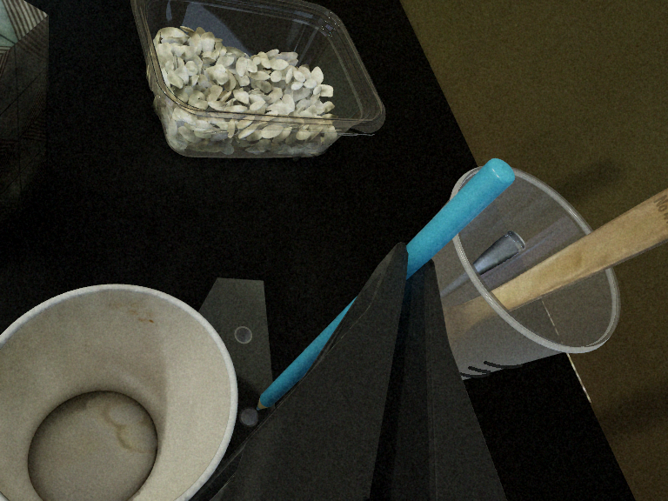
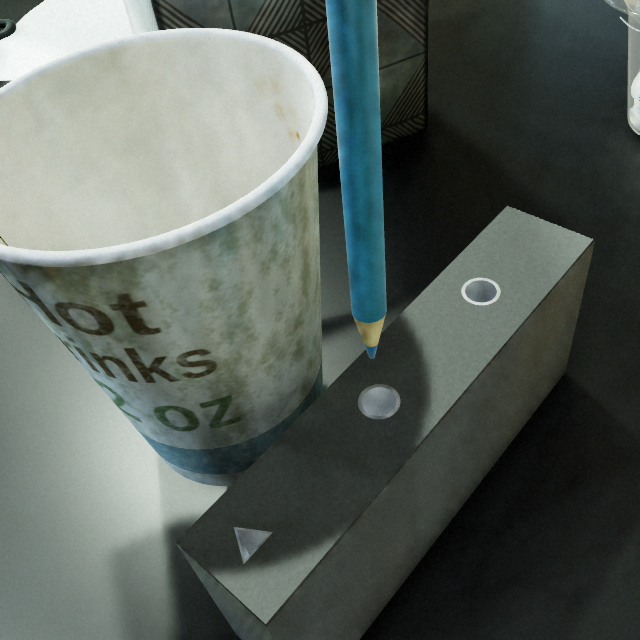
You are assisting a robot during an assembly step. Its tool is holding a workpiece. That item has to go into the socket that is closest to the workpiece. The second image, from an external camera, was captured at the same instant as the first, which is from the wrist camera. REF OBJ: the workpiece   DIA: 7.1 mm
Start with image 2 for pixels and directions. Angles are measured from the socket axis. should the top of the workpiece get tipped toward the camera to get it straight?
yes

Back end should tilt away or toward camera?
toward

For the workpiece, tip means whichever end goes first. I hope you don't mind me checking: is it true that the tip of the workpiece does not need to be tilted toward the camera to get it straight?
Yes

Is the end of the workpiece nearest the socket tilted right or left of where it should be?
left
